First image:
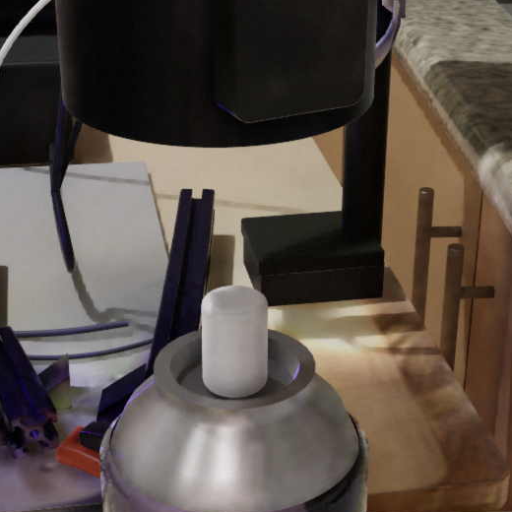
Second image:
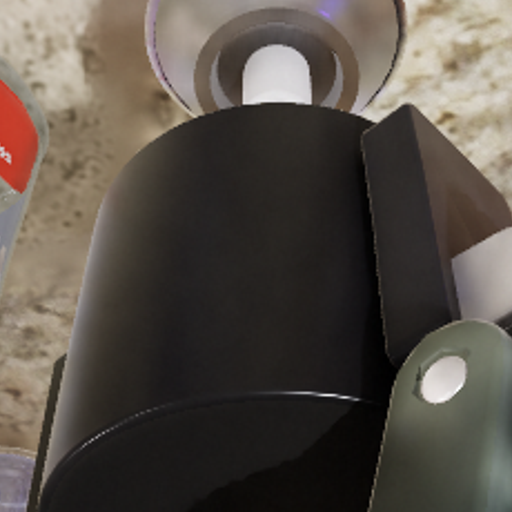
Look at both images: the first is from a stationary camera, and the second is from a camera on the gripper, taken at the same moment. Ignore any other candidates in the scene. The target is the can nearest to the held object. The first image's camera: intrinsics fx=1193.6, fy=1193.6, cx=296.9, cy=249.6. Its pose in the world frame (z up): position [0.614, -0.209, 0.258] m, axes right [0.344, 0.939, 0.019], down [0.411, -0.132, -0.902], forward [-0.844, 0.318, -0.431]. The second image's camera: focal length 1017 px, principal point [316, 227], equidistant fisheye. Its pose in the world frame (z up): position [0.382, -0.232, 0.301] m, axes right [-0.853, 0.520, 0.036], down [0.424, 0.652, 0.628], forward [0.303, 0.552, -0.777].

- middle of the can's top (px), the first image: [234, 297]
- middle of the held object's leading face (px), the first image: [219, 92]
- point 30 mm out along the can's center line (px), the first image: [234, 141]
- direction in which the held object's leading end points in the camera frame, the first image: [-0.02, 0.90, 0.44]
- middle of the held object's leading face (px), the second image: [279, 261]
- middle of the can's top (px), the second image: [277, 124]
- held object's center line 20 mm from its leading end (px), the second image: [280, 367]
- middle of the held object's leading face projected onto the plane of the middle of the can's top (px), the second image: [278, 111]
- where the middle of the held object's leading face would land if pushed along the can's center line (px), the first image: [221, 295]

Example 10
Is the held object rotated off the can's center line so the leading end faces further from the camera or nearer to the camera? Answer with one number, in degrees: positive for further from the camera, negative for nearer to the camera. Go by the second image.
0

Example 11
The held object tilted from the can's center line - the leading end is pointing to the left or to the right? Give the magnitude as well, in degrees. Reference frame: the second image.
1° right

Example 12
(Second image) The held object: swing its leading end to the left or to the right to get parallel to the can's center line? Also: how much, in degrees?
1° left

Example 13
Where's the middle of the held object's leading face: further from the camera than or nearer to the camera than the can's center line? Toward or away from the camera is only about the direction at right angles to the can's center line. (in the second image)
nearer

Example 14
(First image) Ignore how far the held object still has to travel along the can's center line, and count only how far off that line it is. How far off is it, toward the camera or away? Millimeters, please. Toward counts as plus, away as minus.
-0.9 mm

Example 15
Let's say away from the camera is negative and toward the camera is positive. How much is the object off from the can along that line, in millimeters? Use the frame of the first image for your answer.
-0.9 mm
